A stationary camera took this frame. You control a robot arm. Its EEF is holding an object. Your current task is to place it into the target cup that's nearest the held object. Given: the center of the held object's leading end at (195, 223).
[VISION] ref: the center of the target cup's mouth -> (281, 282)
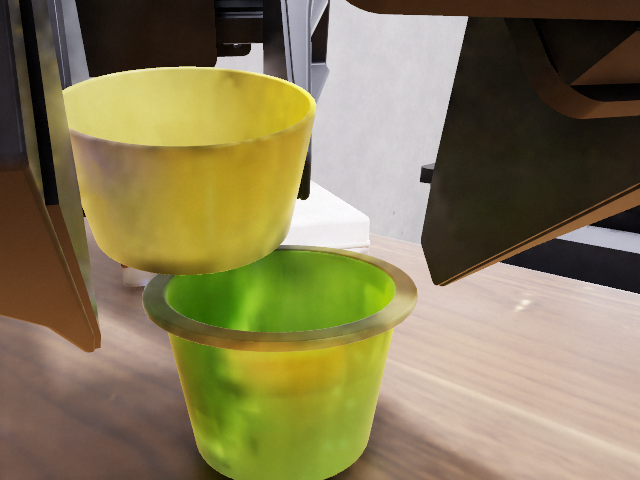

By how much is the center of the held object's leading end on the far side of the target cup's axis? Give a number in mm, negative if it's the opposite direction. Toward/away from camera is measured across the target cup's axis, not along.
14.0

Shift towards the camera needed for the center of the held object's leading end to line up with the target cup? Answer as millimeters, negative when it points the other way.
14.0

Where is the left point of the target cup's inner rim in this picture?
(165, 287)

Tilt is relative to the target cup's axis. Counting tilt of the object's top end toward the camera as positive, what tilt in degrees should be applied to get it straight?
-14.3°

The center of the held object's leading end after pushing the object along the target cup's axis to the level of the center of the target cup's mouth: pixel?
(197, 264)

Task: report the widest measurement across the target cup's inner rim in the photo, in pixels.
228 px

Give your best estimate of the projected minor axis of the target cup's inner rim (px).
81 px

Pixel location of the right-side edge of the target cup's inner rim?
(391, 277)

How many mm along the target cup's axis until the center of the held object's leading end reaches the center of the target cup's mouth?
9.8 mm
